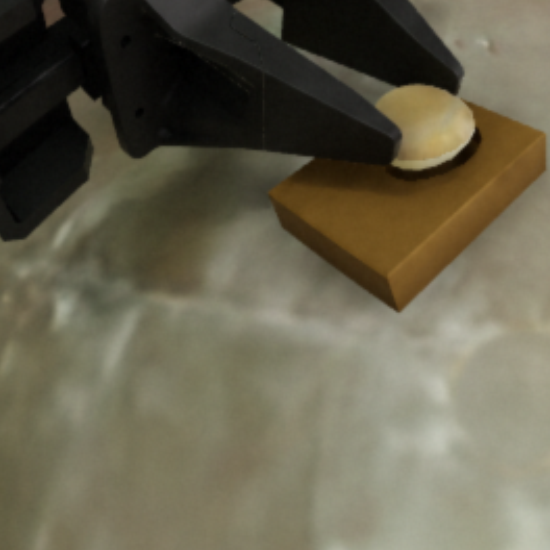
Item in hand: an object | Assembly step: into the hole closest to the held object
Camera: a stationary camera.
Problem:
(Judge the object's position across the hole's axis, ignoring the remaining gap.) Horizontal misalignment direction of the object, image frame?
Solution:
left
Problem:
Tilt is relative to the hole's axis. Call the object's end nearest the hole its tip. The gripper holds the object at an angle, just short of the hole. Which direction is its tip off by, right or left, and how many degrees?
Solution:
Left, 6.5 degrees
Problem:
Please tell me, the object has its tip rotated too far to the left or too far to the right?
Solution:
Too far to the left.
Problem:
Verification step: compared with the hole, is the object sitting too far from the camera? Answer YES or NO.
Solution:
NO
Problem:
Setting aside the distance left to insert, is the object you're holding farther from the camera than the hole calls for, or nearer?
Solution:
Nearer
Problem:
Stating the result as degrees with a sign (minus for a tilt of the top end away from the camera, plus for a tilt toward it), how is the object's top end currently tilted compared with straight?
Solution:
+4.8°
